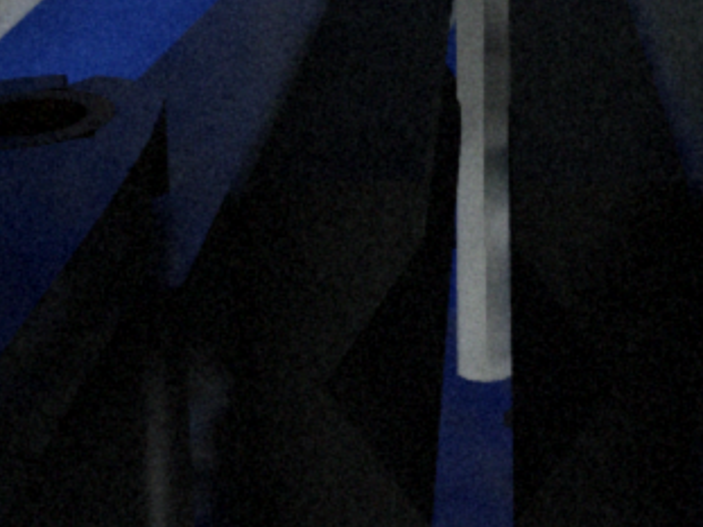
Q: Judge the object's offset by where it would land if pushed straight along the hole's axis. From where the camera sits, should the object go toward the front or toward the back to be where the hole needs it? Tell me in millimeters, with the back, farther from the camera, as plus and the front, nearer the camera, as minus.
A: +4.5 mm
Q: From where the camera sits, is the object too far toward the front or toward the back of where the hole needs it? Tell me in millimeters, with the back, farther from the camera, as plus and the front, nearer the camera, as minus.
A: -4.5 mm
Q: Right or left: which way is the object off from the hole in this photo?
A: It's off to the left.
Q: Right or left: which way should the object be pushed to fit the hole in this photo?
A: It should be pushed to the right.
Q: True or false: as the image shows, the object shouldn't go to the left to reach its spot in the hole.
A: True
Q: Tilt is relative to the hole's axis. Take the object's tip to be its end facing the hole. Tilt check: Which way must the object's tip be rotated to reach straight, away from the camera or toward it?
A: The tip must be rotated 3.5° away from the camera.
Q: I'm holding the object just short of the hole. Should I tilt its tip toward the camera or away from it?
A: Away from the camera.
